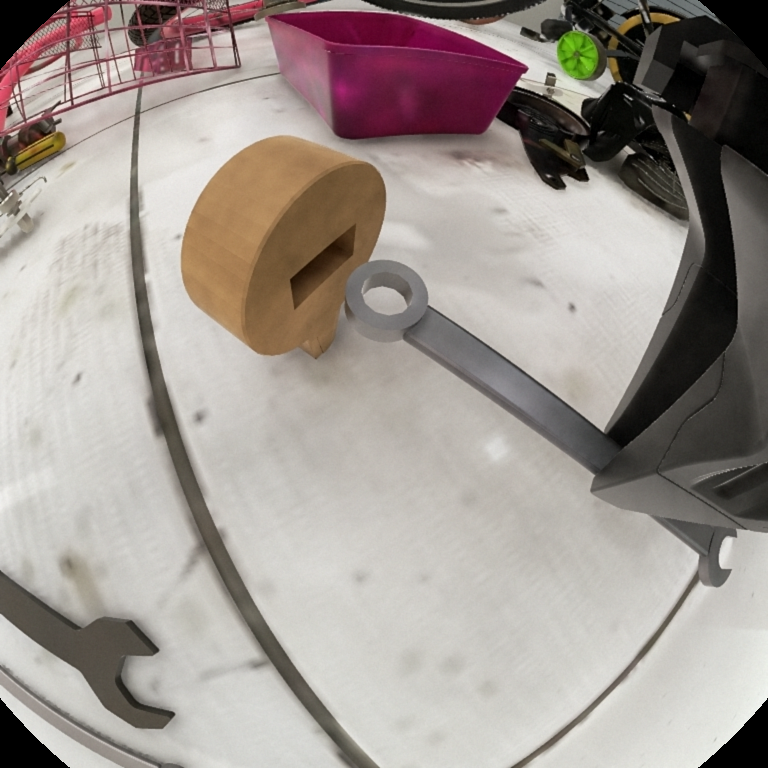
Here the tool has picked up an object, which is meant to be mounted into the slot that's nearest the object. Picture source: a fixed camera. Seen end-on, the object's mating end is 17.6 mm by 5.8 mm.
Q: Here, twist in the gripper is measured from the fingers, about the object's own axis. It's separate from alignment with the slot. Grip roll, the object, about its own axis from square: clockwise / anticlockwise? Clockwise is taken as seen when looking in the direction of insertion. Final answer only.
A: anticlockwise

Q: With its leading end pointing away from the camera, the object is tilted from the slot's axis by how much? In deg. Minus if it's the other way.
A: -3

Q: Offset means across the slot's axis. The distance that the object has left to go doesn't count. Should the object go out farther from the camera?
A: Yes

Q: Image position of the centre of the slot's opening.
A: (325, 265)

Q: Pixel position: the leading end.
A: (352, 279)

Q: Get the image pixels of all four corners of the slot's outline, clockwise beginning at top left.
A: (289, 279), (356, 222), (353, 254), (294, 310)

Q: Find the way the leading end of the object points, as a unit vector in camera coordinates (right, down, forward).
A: [-0.83, -0.55, 0.06]

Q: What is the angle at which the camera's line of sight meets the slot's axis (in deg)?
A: 64

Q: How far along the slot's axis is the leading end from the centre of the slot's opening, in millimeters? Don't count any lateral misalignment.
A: 8.7 mm

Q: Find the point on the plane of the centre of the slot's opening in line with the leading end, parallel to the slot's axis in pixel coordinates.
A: (321, 261)
